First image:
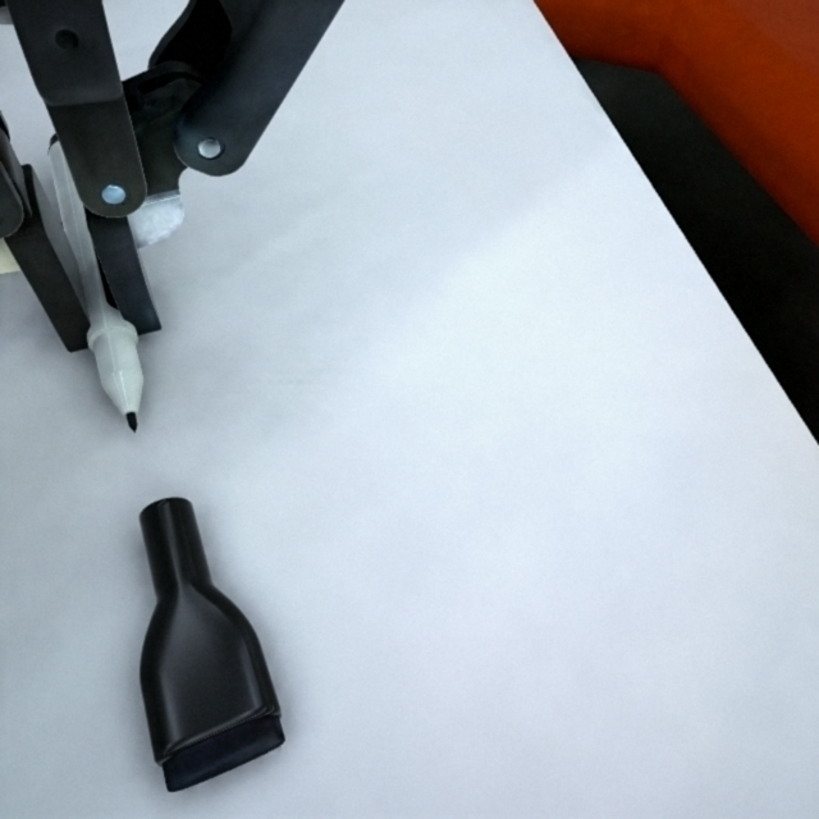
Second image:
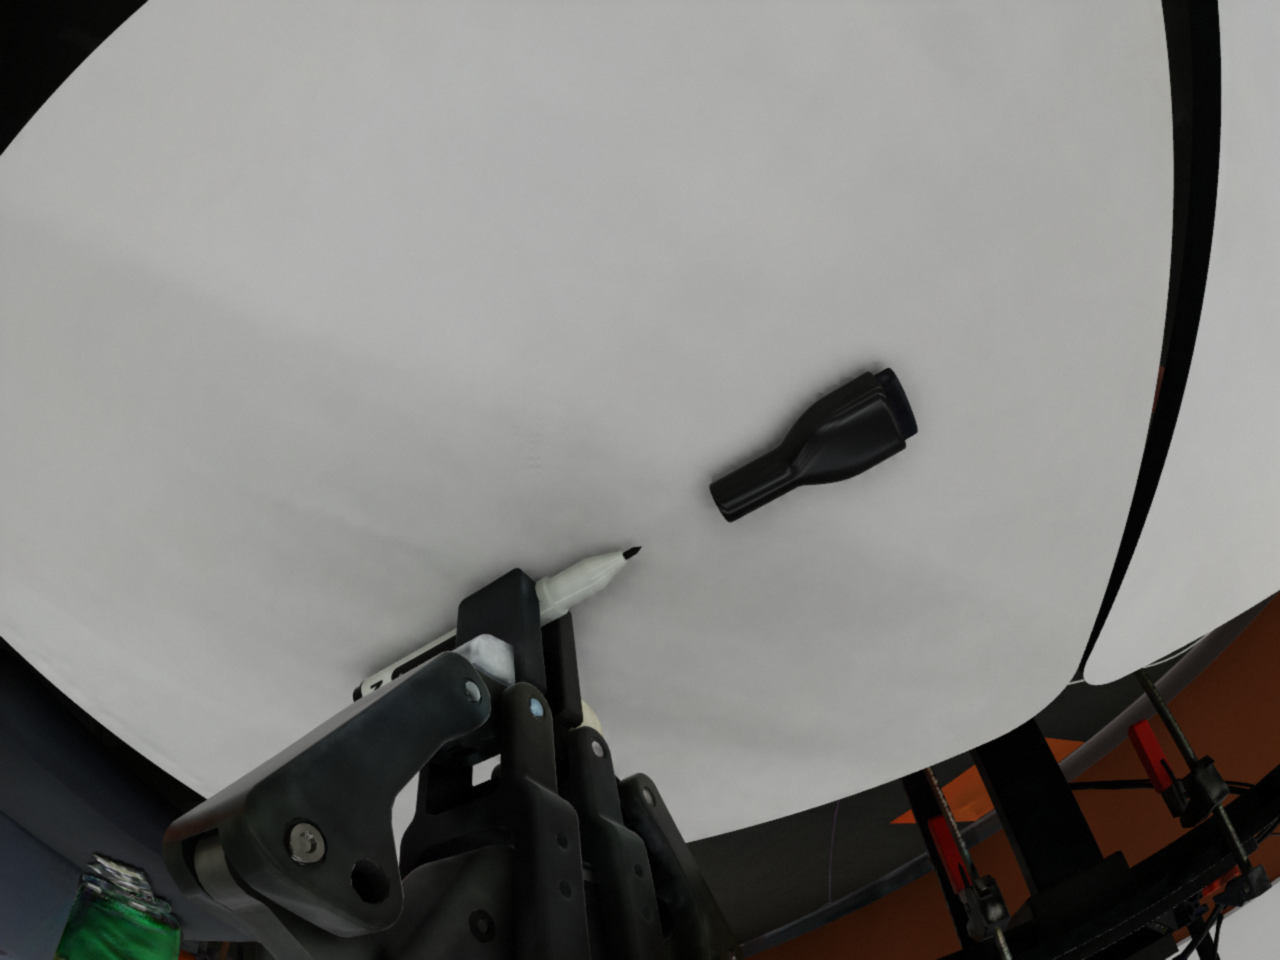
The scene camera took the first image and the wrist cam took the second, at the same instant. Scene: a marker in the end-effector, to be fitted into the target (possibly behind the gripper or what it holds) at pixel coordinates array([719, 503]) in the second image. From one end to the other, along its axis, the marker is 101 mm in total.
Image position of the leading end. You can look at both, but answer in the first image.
x=135, y=433
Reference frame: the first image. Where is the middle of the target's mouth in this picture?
x=165, y=510
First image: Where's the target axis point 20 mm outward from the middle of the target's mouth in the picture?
x=146, y=429
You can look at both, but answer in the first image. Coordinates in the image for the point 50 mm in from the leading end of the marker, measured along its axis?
x=96, y=269
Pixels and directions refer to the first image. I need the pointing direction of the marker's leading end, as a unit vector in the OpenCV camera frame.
[0.39, 0.80, -0.46]
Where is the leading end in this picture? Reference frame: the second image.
x=642, y=546
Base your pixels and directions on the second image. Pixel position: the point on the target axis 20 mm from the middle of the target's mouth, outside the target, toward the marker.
x=644, y=543
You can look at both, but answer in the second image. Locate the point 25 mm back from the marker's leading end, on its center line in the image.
x=558, y=593
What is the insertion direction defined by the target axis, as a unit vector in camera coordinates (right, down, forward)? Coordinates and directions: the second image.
[0.84, -0.48, -0.25]
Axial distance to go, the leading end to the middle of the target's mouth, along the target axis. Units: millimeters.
21.9 mm
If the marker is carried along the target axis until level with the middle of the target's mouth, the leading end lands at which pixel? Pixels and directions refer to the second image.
x=722, y=503
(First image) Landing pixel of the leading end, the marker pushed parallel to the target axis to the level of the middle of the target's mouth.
x=155, y=521
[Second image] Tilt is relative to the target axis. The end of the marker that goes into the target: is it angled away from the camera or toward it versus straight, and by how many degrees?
Away from the camera, 2°
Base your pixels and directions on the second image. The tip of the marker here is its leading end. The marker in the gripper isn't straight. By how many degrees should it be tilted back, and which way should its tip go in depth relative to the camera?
2°, tip toward the camera
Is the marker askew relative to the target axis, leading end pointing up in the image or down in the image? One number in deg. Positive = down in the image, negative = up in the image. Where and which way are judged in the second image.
-2
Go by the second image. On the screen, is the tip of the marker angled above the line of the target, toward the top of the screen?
Yes
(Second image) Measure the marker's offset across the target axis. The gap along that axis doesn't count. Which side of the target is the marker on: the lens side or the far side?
the far side
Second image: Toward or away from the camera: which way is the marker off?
Away from the camera
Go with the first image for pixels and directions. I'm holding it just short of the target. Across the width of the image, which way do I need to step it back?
To the right.
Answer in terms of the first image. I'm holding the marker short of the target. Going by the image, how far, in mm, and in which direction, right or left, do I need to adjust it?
2.3 mm, right
